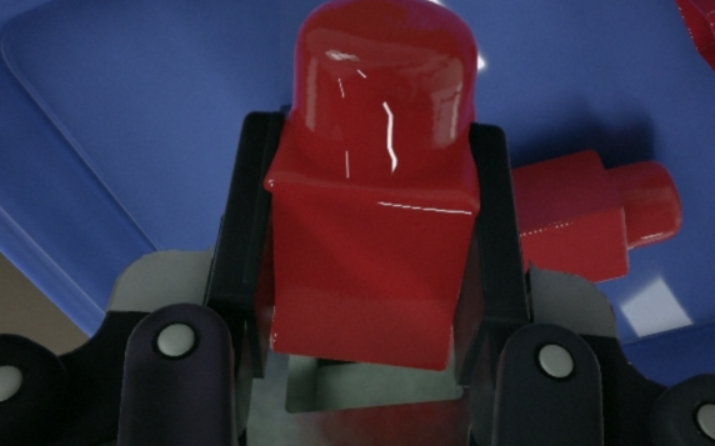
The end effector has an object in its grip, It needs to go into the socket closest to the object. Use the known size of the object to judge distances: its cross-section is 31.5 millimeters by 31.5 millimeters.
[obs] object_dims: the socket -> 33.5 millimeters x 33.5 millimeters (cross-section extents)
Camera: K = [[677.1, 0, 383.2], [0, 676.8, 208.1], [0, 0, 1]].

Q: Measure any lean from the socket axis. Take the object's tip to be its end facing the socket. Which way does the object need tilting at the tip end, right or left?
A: Right
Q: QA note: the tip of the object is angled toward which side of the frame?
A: Left
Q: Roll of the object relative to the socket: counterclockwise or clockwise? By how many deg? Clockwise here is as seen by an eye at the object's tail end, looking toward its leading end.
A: clockwise, 7°
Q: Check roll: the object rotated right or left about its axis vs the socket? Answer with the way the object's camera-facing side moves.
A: left
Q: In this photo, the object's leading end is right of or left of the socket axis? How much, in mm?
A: right, 0.4 mm
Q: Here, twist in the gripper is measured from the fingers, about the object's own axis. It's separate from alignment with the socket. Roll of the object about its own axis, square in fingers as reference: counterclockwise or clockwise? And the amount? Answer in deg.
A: clockwise, 5°
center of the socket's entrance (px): (371,335)
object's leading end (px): (367,298)
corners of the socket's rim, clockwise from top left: (295,283), (444,269), (464,398), (284,414)
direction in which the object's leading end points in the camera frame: [-0.07, 0.78, 0.63]
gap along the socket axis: 11.4 mm
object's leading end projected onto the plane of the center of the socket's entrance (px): (374,335)
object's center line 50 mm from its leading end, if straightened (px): (327,66)
